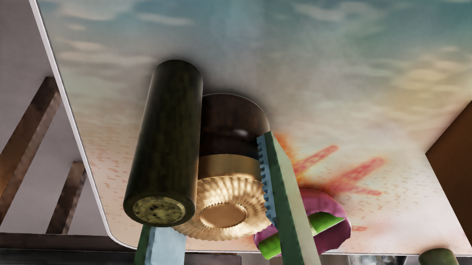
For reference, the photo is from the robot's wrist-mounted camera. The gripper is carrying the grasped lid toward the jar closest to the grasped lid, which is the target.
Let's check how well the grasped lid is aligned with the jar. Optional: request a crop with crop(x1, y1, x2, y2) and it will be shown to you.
crop(120, 70, 310, 260)
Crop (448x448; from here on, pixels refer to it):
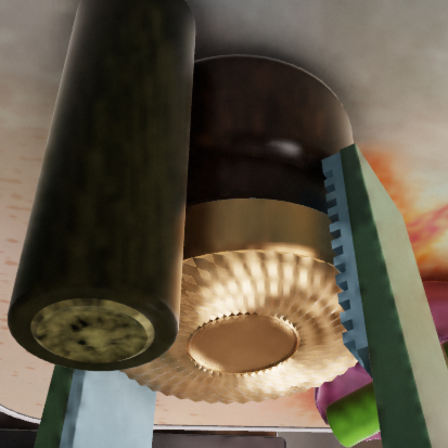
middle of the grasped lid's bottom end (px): [239, 285]
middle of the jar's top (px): [239, 267]
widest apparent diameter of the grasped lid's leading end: 268 px
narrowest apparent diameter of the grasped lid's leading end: 158 px
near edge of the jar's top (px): [239, 194]
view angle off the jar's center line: 55°
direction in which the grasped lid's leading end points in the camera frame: [-0.08, -0.70, 0.71]
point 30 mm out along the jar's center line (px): [239, 402]
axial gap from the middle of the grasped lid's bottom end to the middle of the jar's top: 0.005 m
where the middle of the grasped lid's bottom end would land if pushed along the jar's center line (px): [239, 266]
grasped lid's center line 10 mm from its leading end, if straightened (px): [240, 328]
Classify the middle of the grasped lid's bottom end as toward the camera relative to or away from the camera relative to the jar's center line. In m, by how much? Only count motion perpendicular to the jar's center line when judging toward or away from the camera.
0.000 m
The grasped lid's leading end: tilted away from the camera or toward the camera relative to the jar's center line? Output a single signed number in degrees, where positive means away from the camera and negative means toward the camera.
1
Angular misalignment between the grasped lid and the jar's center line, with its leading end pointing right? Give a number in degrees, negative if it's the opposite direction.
-3
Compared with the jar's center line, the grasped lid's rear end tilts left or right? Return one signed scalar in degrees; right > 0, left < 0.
3
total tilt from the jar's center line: 3°
